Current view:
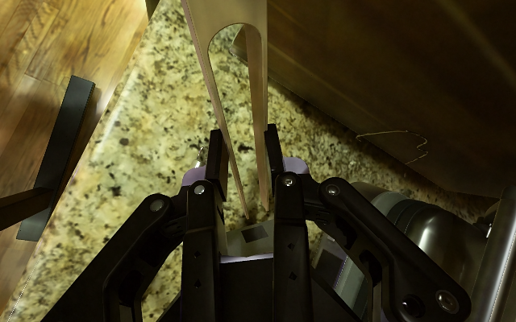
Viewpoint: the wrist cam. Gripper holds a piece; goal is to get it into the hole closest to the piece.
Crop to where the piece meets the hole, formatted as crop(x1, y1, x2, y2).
crop(160, 140, 290, 270)
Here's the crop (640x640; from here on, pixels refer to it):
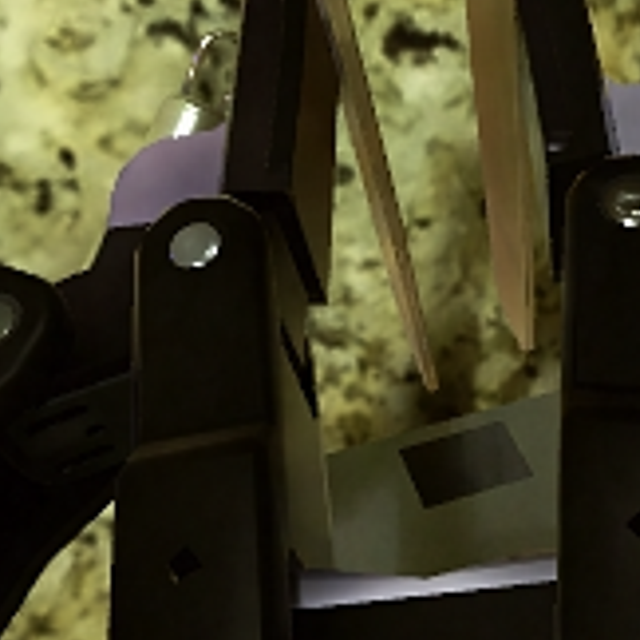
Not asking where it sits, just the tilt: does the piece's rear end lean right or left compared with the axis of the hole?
Left
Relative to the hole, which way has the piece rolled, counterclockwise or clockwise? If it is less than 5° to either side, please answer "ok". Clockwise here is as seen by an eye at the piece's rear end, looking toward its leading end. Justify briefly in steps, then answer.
Across its leading end, its midline runs from [416, 361] to [519, 318]
Matched to the hole, that would run from [415, 360] to [520, 318]
So it's rolled about 1° counterclockwise
=> ok
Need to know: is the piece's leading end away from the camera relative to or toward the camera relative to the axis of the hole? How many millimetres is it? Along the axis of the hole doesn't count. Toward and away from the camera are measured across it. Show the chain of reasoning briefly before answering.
Leading end at [468, 339], hole at [465, 462]
Gap along the axis ≈ 35.6 mm
Pushed straight in, it lands at [473, 464]
Its miss has a component of 2.1 px toward the camera
Scale that way ≈ 3.09 px/mm
Offset = 2.1 / 3.09 = 0.7 mm
=> Toward, 0.7 mm
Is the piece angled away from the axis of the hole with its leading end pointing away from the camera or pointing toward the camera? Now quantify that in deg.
Away, 33°
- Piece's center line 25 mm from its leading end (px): [461, 296]
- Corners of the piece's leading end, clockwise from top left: [403, 328], [505, 286], [534, 350], [429, 394]
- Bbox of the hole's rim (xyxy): [398, 420, 534, 509]
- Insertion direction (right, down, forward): [0.03, 0.90, 0.43]
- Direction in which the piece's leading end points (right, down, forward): [0.04, 0.52, 0.85]
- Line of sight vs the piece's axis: 20°
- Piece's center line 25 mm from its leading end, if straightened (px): [464, 242]
